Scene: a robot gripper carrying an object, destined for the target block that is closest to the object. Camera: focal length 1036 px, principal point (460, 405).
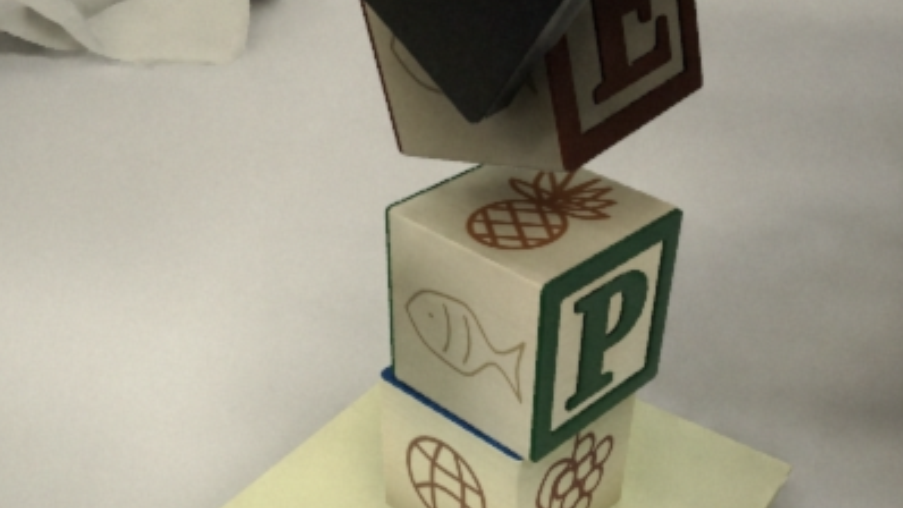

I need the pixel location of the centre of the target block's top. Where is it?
(534, 206)
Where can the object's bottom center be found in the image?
(549, 122)
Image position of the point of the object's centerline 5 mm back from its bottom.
(543, 85)
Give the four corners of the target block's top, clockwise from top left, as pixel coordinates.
(382, 206), (525, 141), (686, 207), (545, 288)
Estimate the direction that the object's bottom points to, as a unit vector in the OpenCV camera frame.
[0.22, 0.82, 0.53]
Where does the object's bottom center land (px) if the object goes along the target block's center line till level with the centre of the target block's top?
(545, 195)
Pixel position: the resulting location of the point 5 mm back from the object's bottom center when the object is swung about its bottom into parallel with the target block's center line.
(552, 86)
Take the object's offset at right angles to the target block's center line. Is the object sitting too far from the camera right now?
Yes
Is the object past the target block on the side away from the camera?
Yes
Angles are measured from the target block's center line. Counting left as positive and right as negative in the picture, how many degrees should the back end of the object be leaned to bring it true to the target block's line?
-13°
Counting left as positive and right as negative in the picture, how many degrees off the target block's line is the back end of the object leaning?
13°
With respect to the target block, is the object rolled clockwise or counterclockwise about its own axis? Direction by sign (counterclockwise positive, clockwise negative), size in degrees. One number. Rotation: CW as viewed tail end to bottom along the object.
2
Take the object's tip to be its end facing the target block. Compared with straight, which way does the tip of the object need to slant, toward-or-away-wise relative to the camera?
Away from the camera
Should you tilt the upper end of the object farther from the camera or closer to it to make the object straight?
closer
